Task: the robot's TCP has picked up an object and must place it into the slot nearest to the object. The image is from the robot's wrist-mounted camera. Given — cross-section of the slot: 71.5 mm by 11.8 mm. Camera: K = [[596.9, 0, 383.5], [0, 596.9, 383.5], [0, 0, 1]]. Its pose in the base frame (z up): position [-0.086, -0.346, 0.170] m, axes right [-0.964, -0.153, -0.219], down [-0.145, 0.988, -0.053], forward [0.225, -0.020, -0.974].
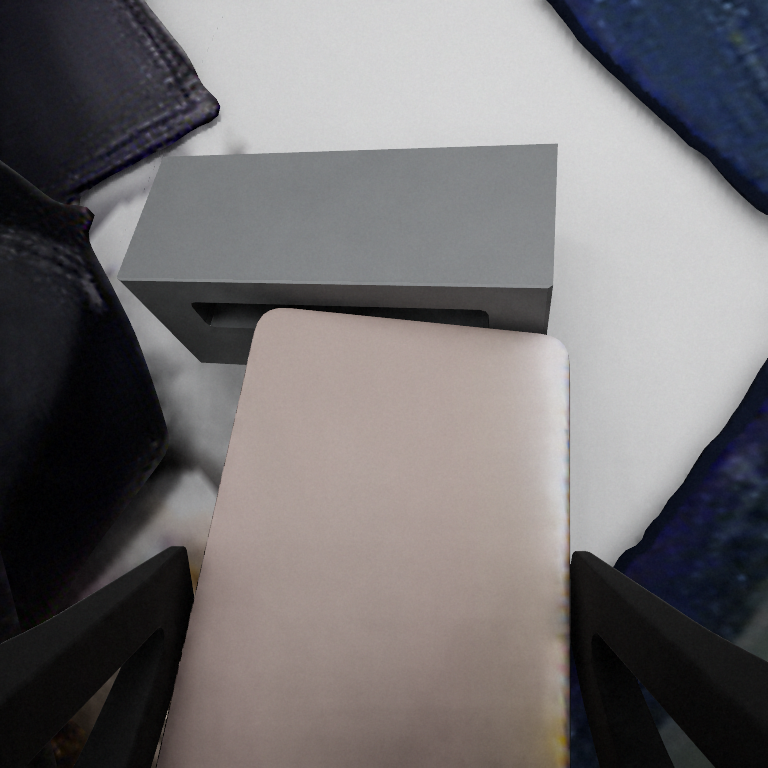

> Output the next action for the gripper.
Twist the object 10° counterclockwise, as seen from its rear end. Move the object 18.0 mm left and 4.9 mm farther from the camera. Then push it straight in.
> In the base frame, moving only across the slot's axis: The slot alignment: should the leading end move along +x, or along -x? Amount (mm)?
+x, 18.6 mm
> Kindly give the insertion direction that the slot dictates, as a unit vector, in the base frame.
[0.08, -0.92, -0.37]
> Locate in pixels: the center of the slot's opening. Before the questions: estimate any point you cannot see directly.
[335, 319]
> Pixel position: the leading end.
[412, 327]
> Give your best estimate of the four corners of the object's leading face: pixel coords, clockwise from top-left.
[268, 302], [562, 332], [551, 352], [276, 323]
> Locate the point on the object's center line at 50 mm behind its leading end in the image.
[387, 551]
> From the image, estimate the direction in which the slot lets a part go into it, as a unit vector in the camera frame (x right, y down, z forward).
[0.14, -0.90, 0.40]
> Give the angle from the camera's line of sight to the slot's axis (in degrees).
61°
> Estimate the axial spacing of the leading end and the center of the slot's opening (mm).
1.5 mm
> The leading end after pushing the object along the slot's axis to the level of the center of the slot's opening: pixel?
[413, 322]
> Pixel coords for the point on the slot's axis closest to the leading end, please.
[334, 324]
